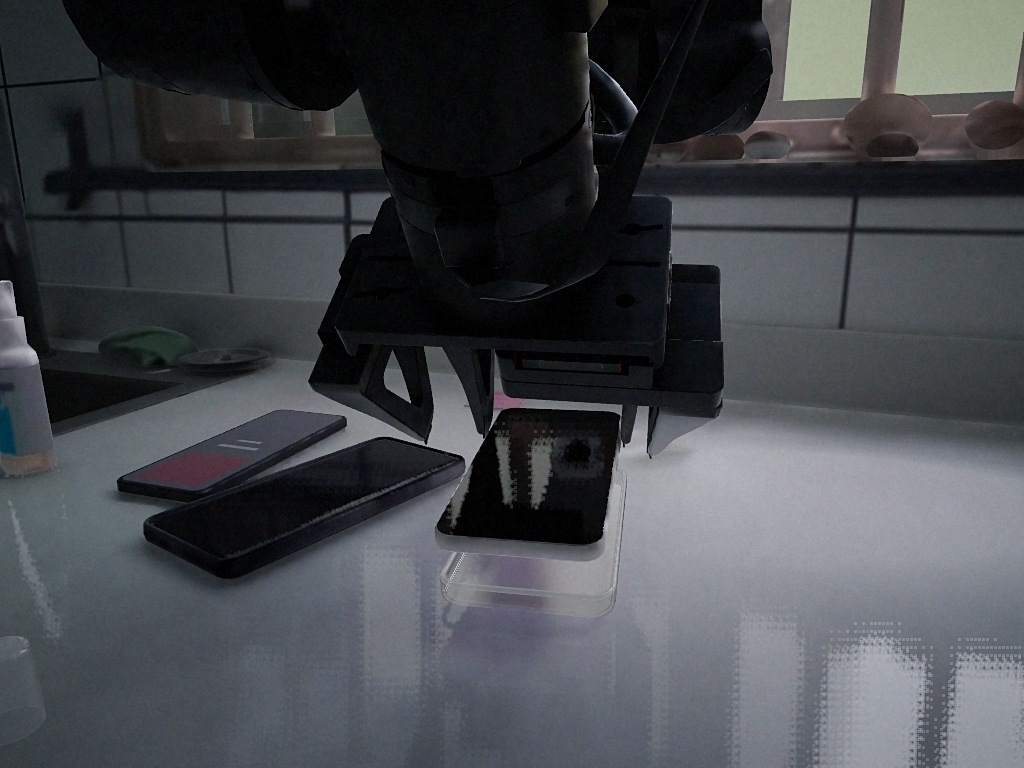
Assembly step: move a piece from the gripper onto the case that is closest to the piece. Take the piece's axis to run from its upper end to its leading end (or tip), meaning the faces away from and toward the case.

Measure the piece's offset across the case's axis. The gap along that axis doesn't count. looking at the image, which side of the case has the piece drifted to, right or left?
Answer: left
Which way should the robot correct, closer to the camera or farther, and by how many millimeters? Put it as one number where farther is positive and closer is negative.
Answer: +4 mm
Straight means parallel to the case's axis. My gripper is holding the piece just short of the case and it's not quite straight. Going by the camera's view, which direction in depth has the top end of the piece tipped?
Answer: Toward the camera
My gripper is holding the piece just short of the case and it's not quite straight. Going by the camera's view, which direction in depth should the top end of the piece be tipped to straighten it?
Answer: Away from the camera
